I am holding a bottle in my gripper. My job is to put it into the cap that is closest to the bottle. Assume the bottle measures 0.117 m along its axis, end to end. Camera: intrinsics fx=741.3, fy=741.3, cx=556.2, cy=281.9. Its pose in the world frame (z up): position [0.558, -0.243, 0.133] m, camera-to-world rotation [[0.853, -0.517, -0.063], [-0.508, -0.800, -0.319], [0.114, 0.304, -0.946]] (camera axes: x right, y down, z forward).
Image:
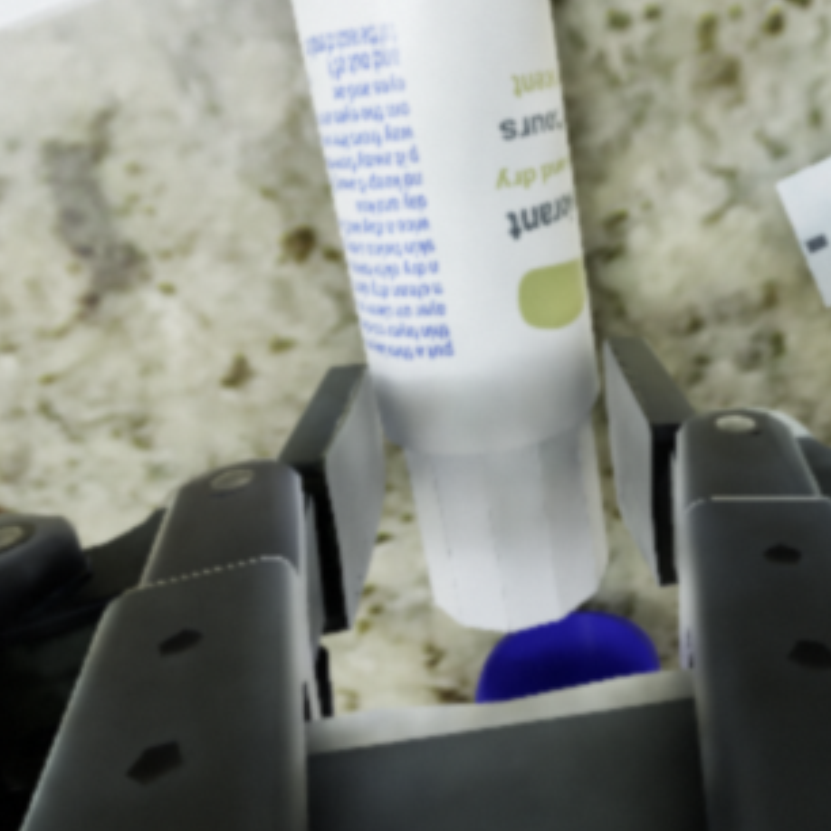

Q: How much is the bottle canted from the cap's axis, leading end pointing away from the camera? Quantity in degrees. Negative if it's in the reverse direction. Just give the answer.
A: -1

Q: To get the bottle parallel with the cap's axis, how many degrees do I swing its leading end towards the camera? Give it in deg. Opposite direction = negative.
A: -1

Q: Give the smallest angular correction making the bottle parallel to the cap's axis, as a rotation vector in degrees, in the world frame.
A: [1, -1, 1]

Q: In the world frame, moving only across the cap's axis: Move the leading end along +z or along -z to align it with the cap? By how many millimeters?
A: -z, 0.8 mm

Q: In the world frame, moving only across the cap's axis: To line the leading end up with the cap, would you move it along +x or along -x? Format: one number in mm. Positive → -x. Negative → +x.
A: -4.7

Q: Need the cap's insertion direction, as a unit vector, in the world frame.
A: [-0.39, -0.92, 0.01]

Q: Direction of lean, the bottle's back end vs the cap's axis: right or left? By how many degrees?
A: right, 1°

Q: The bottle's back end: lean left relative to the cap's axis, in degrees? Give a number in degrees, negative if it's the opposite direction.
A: -1

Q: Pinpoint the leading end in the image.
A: (519,566)

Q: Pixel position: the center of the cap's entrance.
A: (567,678)

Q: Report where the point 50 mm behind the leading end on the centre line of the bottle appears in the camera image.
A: (477,309)

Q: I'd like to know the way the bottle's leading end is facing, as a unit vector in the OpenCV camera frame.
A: [0.13, 0.95, 0.28]

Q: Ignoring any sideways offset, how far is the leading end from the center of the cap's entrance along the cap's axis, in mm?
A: 28.5 mm

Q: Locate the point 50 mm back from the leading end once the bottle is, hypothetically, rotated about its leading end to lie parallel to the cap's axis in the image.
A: (471,312)

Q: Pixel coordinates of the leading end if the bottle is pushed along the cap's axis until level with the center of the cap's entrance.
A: (542,686)

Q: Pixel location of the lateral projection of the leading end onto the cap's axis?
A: (546,558)
